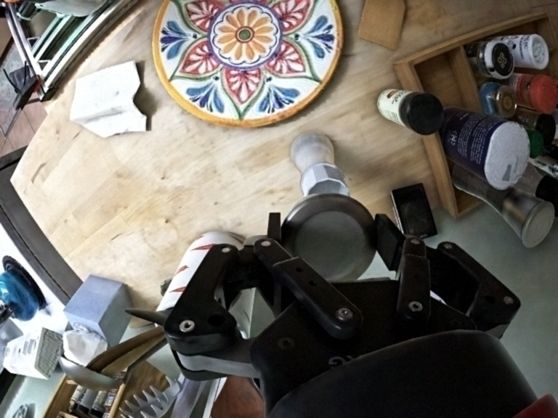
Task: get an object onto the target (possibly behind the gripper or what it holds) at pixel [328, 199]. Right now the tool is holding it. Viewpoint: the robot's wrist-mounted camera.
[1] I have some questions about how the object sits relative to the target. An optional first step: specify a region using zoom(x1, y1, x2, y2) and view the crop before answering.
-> zoom(230, 150, 390, 310)
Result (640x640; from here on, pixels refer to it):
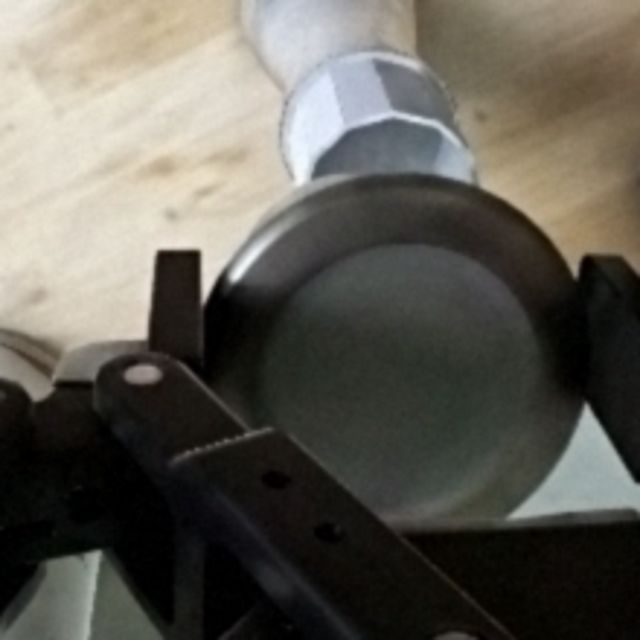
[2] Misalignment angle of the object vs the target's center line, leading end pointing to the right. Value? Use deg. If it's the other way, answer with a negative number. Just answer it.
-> -5
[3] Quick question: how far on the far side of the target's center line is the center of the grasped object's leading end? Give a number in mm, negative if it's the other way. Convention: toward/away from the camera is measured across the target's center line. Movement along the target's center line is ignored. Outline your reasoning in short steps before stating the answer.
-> Leading end at [348, 285], target at [391, 198]
Gap along the axis ≈ 22.7 mm
Pushed straight on, it lands at [338, 236]
Its miss has a component of 22.8 px further from the camera
Scale that way ≈ 3.89 px/mm
Offset = 22.8 / 3.89 = 5.9 mm
So: 5.9
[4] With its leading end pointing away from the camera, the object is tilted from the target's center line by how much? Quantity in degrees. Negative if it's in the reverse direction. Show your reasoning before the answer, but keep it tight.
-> If it were straight, the object would be seen about 30° from end-on
It's seen about 16° from end-on
Its rear end leans 30 - 16 = 14° nearer to the camera, so its leading end points further from the camera
So: 14
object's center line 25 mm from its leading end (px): [365, 317]
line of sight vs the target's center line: 26°
